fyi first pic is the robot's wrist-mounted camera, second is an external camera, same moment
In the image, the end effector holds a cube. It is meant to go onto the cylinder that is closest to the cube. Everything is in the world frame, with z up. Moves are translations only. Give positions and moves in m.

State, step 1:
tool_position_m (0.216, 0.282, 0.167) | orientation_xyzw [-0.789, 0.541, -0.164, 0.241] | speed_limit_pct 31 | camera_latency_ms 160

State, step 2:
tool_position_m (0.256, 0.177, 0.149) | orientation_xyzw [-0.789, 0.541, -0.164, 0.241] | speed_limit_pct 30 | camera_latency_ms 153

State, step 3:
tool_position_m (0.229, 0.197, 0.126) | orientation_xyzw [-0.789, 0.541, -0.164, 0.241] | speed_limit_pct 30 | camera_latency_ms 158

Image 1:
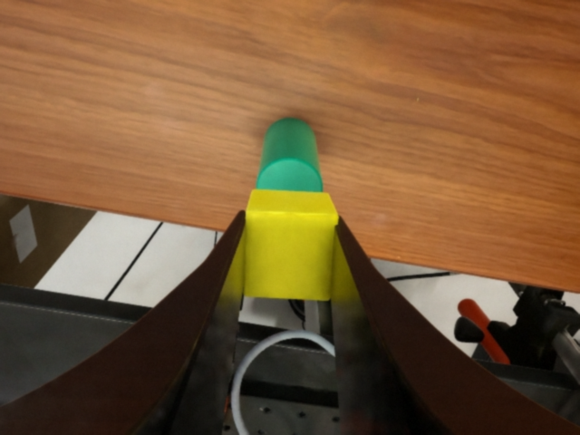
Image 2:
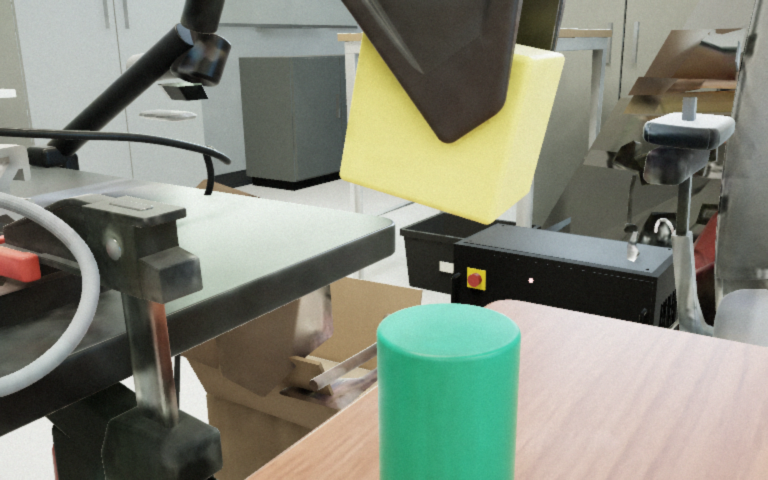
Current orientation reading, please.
[-0.789, 0.541, -0.164, 0.241]
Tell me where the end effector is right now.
(0.229, 0.197, 0.126)
